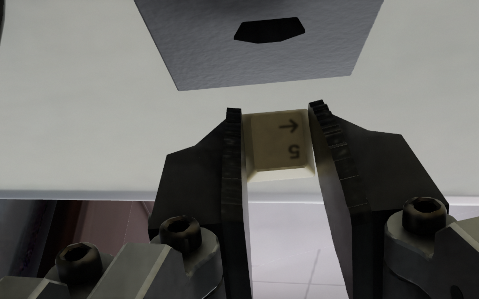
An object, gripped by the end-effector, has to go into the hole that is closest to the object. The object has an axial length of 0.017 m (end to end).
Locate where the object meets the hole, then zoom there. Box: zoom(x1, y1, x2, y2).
zoom(170, 10, 450, 290)
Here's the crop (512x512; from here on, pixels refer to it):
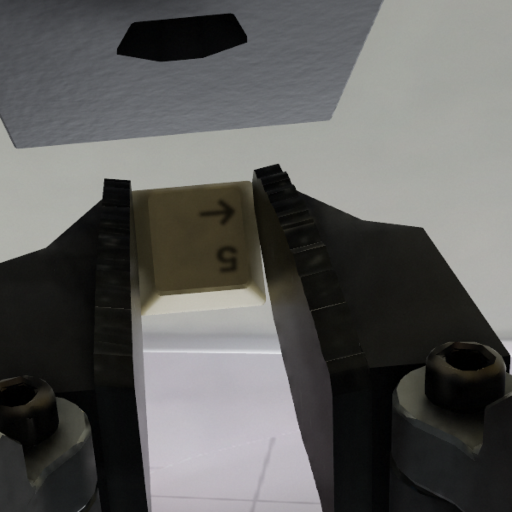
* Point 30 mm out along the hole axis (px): [202, 251]

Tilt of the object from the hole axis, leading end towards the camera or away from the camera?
Away

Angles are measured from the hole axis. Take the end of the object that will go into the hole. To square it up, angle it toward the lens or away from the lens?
Toward the lens

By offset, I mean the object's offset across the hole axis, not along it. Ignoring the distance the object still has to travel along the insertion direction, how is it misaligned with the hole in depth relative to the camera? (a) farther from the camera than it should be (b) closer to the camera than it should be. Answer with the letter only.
b

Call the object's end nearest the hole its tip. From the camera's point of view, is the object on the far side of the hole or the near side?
The near side
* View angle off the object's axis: 71 degrees
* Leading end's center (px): [190, 181]
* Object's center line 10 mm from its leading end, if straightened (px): [197, 255]
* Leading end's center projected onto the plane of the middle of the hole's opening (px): [176, 38]
